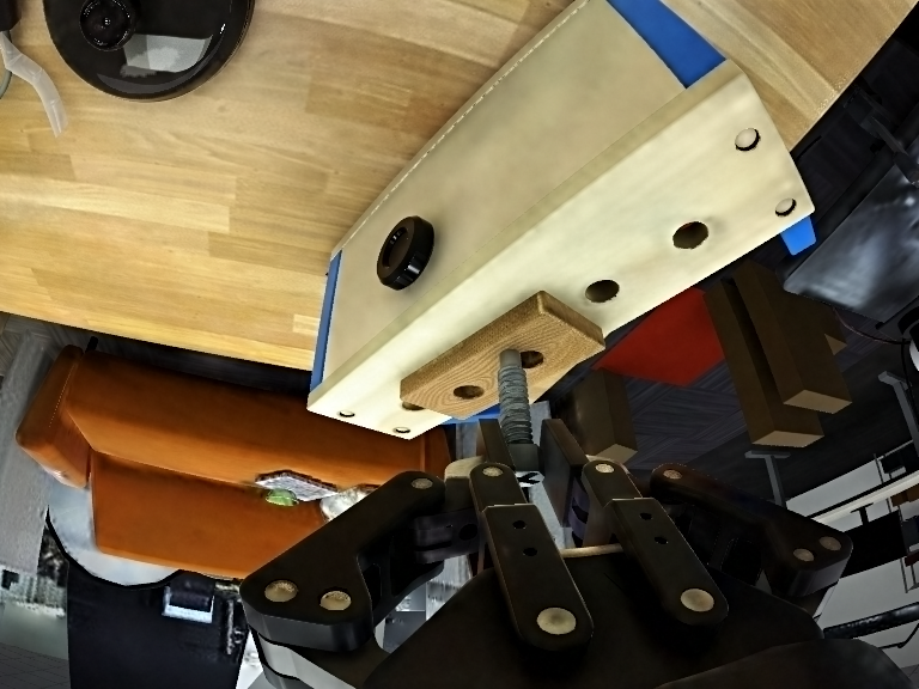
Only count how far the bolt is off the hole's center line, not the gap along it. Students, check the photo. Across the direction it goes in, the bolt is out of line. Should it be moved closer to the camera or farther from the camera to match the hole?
Farther

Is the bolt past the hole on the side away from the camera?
No

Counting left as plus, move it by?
-7 mm

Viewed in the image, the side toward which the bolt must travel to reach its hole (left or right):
Right

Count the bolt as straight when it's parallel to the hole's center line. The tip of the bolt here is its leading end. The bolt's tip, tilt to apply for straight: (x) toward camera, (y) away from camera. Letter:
x

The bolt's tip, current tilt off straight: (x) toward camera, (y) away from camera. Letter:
y

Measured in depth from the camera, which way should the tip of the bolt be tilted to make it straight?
Toward the camera
